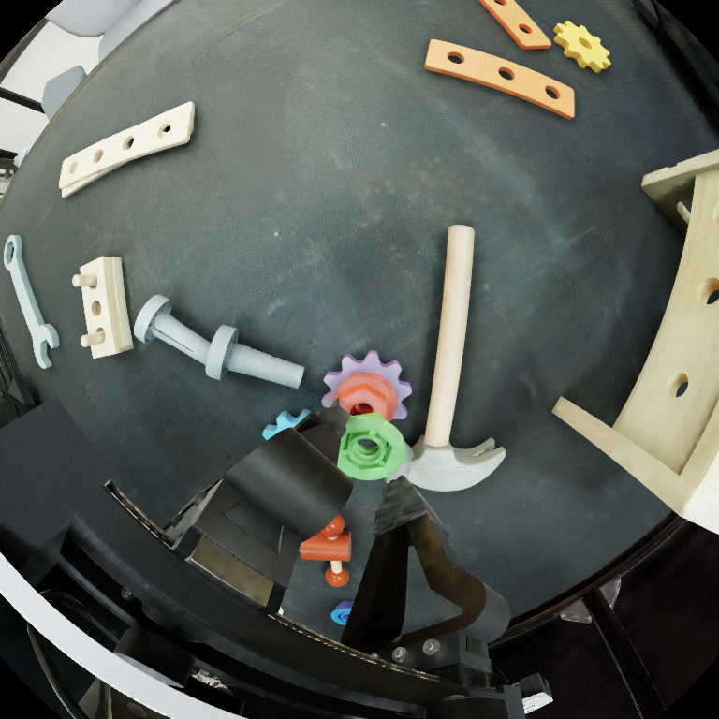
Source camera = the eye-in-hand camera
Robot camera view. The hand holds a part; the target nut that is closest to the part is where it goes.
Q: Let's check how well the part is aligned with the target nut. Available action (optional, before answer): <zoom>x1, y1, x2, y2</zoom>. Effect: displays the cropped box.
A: <zoom>310, 370, 430, 490</zoom>
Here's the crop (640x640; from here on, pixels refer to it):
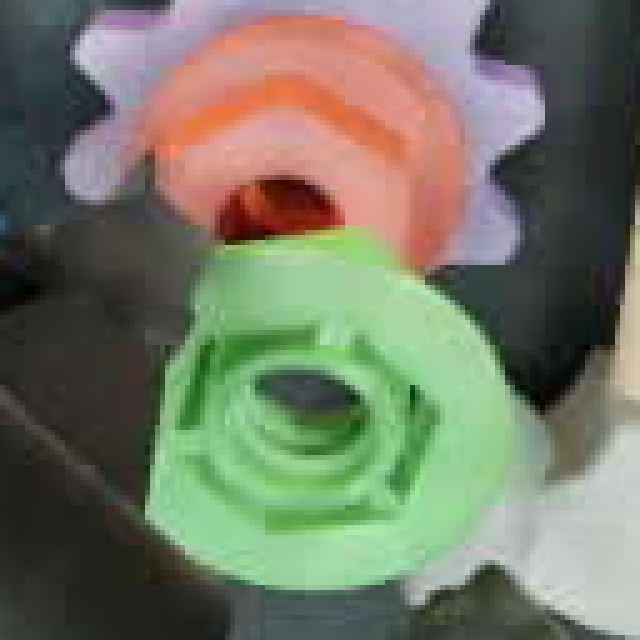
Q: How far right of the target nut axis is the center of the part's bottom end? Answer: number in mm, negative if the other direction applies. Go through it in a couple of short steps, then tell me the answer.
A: Leading end at [314, 353], target nut at [279, 238]
Gap along the axis ≈ 17.0 mm
Pushed straight on, it lands at [319, 277]
Its miss has a component of 42.9 px right
Scale that way ≈ 10.36 px/mm
Offset = 42.9 / 10.36 = 4.1 mm
=> 4.1
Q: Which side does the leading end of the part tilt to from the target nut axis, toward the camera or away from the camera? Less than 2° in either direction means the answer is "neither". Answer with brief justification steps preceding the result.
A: If it were straight, the part would be seen about 26° from end-on
It's seen about 33° from end-on
Its tail end leans 33 - 26 = 7° away from the camera, so its leading end points toward the camera
=> toward
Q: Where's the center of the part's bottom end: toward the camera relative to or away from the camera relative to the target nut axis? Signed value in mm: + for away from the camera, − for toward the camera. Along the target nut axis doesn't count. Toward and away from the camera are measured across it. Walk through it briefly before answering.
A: Leading end at [314, 353], target nut at [279, 238]
Gap along the axis ≈ 17.0 mm
Pushed straight on, it lands at [319, 277]
Its miss has a component of 35.5 px away from the camera
Scale that way ≈ 9.51 px/mm
Offset = 35.5 / 9.51 = 3.7 mm
=> 3.7
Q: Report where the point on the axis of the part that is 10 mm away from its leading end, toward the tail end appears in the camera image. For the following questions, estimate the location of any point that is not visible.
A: [303, 418]
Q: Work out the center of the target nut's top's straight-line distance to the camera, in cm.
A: 16.6 cm
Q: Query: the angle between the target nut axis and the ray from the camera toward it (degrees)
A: 22
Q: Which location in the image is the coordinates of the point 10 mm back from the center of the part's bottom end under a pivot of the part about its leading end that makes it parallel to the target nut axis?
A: [310, 405]
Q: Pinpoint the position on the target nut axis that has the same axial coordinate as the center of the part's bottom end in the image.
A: [270, 311]
